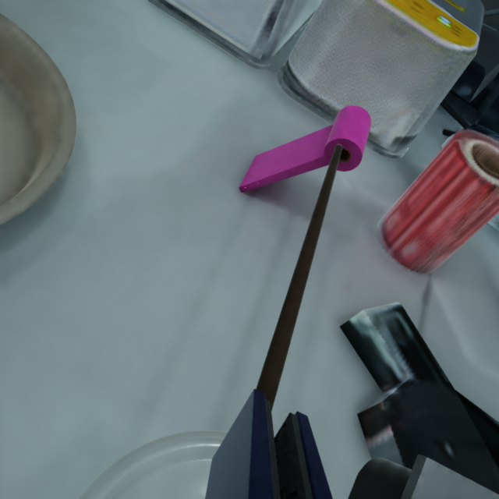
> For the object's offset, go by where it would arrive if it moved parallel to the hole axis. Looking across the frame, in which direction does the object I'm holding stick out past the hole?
To the left.
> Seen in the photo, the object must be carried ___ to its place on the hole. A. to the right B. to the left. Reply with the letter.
A
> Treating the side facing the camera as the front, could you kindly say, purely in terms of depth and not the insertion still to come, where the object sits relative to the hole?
In front of it
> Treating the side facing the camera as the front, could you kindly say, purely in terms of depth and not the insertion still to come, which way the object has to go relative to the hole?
Toward the back
